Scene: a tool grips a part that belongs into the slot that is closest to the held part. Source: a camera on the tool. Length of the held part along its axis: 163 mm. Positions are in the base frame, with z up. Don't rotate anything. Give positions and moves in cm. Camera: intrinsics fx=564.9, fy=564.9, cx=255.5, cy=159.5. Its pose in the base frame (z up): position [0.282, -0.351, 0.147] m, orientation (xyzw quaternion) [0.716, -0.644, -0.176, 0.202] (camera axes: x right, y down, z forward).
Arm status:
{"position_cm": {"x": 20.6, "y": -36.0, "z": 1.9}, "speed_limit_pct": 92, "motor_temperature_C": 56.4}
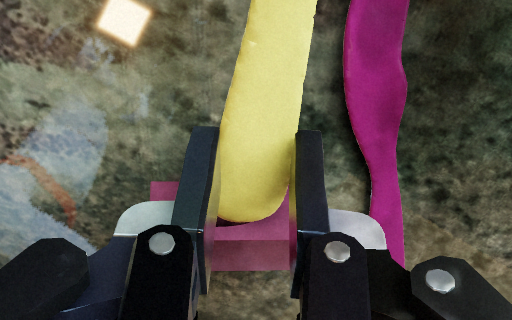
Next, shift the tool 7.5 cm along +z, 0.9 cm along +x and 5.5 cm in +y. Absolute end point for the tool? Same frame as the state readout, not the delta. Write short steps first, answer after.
Now at {"x": 20.6, "y": -36.0, "z": 1.9}
Move by {"x": 0.9, "y": 5.5, "z": 7.5}
x: 20.6 + 0.9 = 21.5
y: -36.0 + 5.5 = -30.5
z: 1.9 + 7.5 = 9.4
Final answer: {"x": 21.5, "y": -30.5, "z": 9.4}
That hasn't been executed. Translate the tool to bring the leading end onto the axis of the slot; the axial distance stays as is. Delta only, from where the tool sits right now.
{"x": 0.0, "y": 0.9, "z": -0.1}
